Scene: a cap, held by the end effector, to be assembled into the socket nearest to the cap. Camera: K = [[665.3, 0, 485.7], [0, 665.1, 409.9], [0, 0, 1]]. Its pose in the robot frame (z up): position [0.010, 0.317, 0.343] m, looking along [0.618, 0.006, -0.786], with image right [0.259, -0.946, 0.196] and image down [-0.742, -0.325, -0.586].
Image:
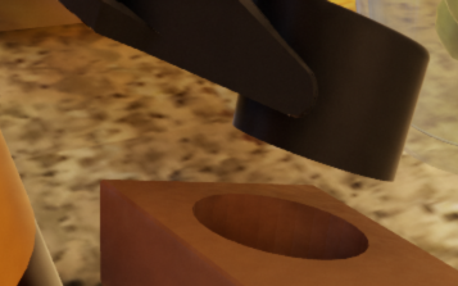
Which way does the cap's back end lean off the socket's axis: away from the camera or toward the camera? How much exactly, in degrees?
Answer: 7° away
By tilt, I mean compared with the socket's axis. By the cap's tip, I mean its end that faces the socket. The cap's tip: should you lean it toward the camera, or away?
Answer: away
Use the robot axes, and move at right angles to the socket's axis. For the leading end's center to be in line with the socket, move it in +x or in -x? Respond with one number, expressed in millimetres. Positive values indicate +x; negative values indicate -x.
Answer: -4.4
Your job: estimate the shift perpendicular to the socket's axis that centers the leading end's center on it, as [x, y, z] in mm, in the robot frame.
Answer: [-4.4, 2.4, 1.8]
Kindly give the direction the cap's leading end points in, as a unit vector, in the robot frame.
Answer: [-0.52, 0.04, -0.86]
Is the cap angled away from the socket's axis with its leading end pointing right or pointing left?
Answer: left
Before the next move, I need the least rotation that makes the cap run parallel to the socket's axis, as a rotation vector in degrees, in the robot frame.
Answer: [-2, -9, 1]
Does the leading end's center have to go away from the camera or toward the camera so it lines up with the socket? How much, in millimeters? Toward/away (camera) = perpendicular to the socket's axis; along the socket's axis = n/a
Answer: 3.5 mm toward
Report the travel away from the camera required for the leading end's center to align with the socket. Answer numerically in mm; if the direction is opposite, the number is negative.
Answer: -3.5
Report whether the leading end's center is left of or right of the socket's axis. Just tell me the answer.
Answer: right
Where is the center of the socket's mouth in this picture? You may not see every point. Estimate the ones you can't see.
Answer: (284, 224)
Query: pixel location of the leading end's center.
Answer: (316, 152)
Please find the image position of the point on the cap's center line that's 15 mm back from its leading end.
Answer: (337, 70)
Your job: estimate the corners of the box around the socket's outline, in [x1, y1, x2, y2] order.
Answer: [193, 193, 368, 260]
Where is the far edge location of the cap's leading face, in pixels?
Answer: (316, 144)
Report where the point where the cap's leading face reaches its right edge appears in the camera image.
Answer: (394, 179)
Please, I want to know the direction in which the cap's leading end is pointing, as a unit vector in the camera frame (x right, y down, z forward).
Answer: [-0.34, 0.87, 0.35]
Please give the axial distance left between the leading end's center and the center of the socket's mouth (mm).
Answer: 14.1
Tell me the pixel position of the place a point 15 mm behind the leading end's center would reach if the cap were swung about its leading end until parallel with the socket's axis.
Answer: (329, 68)
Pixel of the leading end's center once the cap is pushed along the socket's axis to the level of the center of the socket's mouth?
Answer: (305, 223)
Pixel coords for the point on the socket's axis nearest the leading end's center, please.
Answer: (294, 151)
